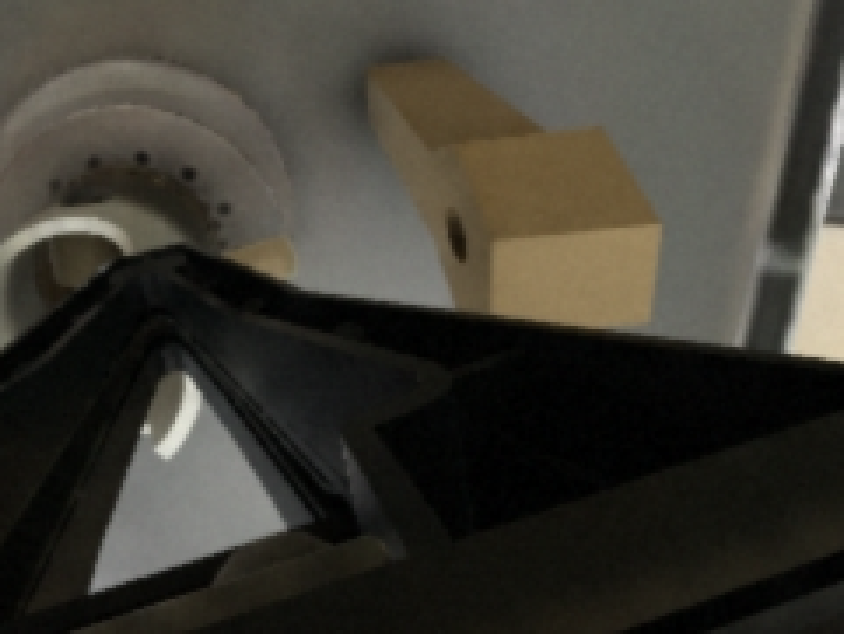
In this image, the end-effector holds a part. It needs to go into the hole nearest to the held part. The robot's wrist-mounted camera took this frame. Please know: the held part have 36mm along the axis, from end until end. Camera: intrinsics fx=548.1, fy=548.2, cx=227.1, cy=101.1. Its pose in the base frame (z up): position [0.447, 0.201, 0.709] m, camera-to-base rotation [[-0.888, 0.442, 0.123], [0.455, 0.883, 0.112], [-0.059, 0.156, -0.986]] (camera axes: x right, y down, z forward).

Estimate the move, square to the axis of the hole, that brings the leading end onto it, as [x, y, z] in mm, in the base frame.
[-0.1, -0.4, -0.7]
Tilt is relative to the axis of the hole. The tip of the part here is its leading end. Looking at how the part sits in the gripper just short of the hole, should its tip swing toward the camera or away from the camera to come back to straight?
Its tip should swing 14° toward the camera.
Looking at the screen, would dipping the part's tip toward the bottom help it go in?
Yes
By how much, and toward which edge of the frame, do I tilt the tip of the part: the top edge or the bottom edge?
11° toward the bottom edge
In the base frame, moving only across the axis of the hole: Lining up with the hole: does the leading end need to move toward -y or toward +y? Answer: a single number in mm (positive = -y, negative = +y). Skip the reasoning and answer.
0
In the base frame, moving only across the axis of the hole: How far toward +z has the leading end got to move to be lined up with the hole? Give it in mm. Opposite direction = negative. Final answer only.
-1
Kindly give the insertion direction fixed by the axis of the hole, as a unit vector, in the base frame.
[-0.94, 0.33, 0.00]
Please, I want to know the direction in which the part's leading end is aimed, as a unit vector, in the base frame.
[-0.92, 0.24, -0.30]
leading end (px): [290, 255]
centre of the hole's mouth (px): [455, 233]
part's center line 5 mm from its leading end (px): [263, 264]
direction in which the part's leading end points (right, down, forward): [0.95, -0.24, 0.21]
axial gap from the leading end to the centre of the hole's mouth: 28 mm
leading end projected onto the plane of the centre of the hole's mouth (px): [457, 237]
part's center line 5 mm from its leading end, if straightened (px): [261, 258]
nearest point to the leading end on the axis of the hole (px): [290, 251]
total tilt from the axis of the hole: 18°
